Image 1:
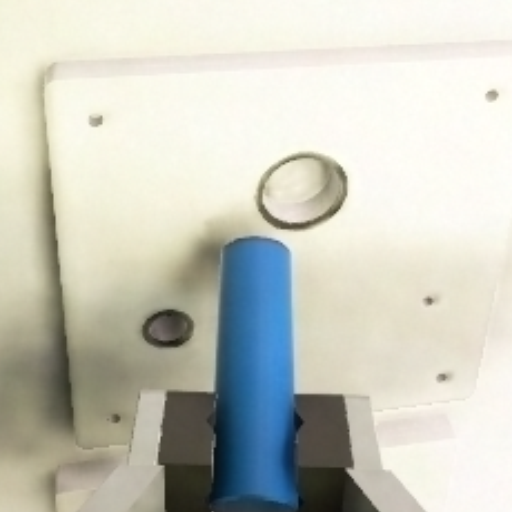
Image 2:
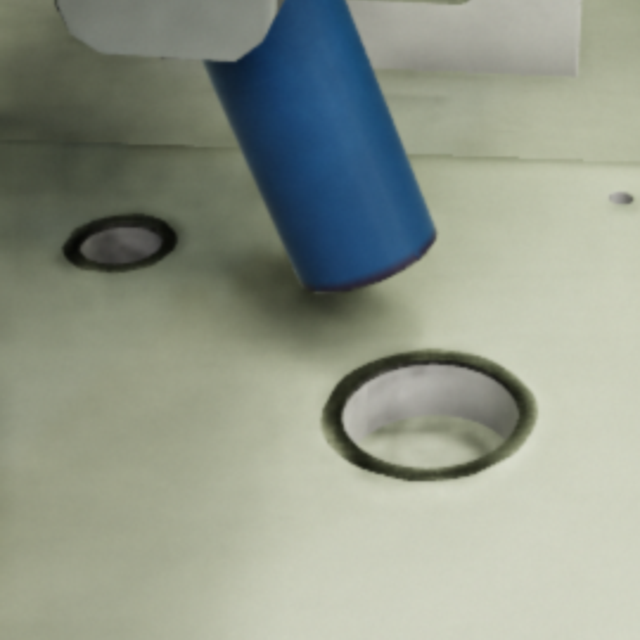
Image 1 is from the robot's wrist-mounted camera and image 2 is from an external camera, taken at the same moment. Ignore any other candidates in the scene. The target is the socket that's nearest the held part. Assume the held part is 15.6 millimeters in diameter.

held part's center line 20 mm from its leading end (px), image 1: (255,343)
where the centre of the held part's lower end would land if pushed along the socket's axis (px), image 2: (372,340)
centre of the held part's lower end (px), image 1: (255,253)
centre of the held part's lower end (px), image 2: (370,259)
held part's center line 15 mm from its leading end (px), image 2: (318,136)
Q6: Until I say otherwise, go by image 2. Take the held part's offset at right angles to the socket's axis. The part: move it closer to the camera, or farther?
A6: Closer
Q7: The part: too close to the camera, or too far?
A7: Too far
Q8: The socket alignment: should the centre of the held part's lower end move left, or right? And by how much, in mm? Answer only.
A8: 6.2 mm right
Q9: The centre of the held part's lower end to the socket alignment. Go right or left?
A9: right
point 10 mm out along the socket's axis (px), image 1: (312,219)
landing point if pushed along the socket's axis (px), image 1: (247,221)
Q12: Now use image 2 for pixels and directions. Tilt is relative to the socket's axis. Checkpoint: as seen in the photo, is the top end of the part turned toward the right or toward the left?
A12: left
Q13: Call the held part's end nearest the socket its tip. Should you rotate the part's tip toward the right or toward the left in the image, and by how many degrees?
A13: Toward the left, 20°
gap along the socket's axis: 11.0 mm
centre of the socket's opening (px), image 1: (301,192)
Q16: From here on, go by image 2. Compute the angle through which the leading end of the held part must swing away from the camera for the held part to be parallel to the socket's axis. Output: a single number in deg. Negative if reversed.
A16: 11
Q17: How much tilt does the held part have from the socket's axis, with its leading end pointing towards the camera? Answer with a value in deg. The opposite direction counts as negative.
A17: 11
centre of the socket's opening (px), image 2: (431,411)
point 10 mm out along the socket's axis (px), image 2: (431,335)
